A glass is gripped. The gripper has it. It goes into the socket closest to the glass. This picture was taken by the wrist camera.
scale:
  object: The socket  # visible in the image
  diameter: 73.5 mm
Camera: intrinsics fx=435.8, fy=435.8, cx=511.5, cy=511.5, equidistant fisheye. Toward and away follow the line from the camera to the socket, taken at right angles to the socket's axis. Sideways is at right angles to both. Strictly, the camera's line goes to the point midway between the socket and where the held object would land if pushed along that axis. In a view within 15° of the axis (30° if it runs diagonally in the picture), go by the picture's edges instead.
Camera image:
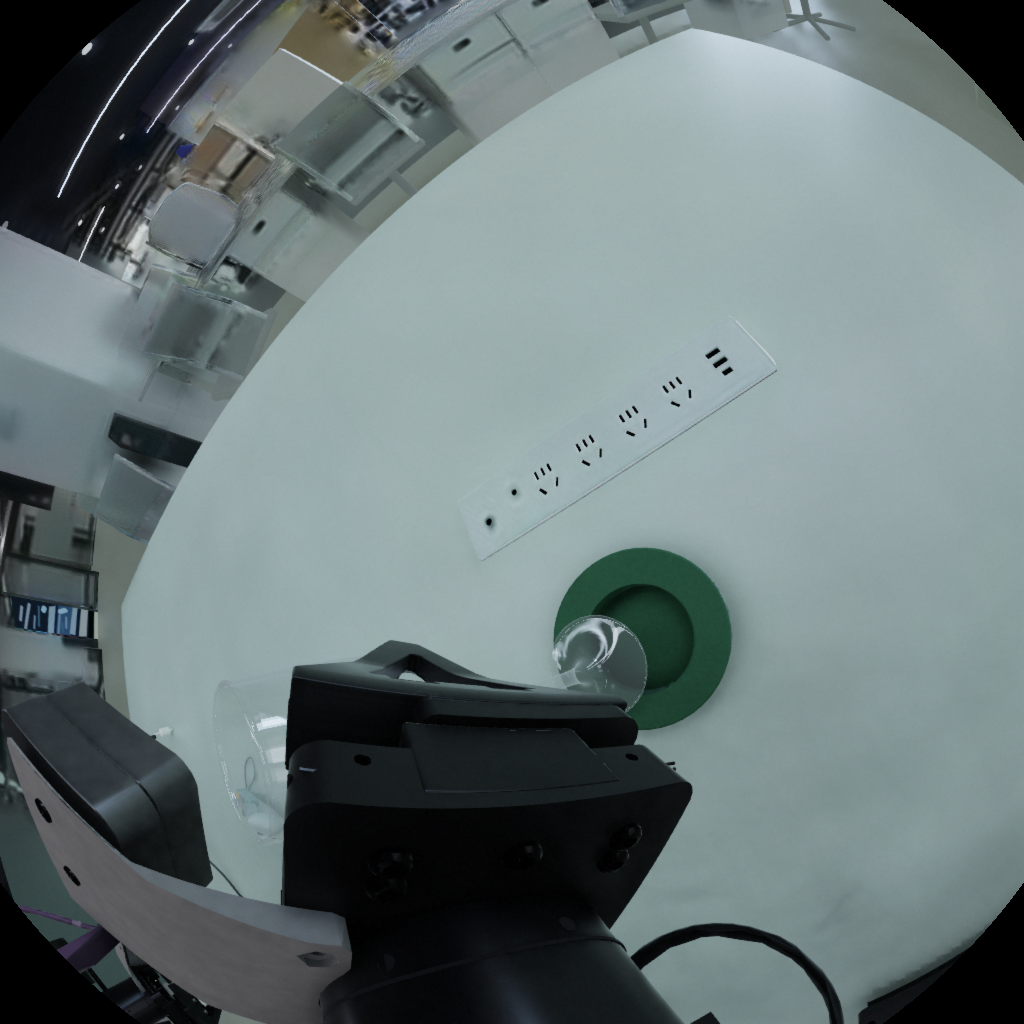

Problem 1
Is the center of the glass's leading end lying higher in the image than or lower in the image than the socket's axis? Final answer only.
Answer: lower

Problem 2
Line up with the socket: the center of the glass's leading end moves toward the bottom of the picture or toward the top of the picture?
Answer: up

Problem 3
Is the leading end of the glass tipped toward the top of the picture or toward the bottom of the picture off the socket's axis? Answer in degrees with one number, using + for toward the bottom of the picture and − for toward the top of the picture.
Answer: -1

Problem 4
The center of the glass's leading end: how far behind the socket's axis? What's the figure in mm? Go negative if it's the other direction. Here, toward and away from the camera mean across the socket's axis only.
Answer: 26.5

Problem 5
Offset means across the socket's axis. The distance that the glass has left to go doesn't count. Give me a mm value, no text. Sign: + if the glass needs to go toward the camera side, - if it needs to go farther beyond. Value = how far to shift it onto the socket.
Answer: 26.5

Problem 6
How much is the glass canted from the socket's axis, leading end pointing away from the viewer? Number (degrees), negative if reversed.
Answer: -8

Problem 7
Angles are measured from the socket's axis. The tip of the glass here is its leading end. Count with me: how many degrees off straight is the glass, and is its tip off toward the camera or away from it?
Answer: 8 degrees, toward the camera.

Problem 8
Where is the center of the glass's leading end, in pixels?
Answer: (597, 668)

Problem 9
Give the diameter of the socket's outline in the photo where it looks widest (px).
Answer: 112 px

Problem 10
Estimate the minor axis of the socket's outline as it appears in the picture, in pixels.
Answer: 108 px

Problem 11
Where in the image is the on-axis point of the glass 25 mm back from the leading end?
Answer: (578, 675)

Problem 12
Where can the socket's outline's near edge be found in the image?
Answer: (690, 620)

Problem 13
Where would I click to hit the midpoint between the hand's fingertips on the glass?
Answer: (389, 722)

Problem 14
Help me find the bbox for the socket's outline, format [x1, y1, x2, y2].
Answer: [584, 583, 694, 695]

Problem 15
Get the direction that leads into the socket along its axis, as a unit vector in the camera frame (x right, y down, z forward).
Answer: [0.50, 0.20, 0.84]

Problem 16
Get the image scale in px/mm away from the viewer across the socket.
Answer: 1.5

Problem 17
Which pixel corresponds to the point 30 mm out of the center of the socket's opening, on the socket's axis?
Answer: (625, 643)

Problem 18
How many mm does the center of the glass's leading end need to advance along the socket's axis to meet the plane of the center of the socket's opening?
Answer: Hard to tell from nearly end-on: roughly 8 to 38 mm. A look from the side would settle it.

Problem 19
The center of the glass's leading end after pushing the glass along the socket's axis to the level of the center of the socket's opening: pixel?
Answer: (605, 665)

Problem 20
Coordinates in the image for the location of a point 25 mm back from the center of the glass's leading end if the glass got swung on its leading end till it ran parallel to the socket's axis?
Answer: (583, 673)
